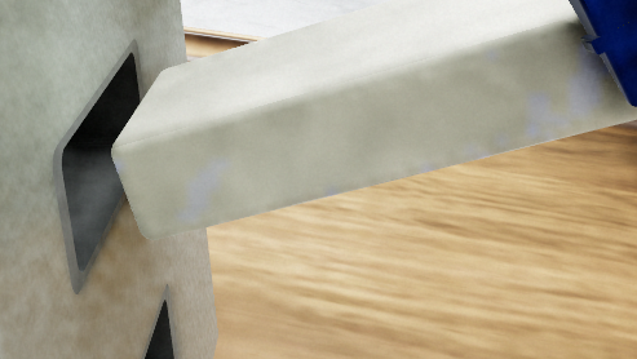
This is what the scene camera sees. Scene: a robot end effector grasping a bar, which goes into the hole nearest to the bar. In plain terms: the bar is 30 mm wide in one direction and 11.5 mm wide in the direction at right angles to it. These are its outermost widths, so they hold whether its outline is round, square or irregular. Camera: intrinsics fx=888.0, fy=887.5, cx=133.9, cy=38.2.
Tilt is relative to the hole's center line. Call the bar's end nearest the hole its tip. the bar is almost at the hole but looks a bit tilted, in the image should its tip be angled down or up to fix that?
its tip should be angled up.

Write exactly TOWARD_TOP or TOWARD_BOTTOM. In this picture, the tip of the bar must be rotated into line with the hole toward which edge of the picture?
TOWARD_TOP

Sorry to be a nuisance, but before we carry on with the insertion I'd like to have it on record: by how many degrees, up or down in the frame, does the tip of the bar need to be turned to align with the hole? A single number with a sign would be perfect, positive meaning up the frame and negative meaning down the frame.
+14°

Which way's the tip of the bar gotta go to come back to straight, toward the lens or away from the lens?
Toward
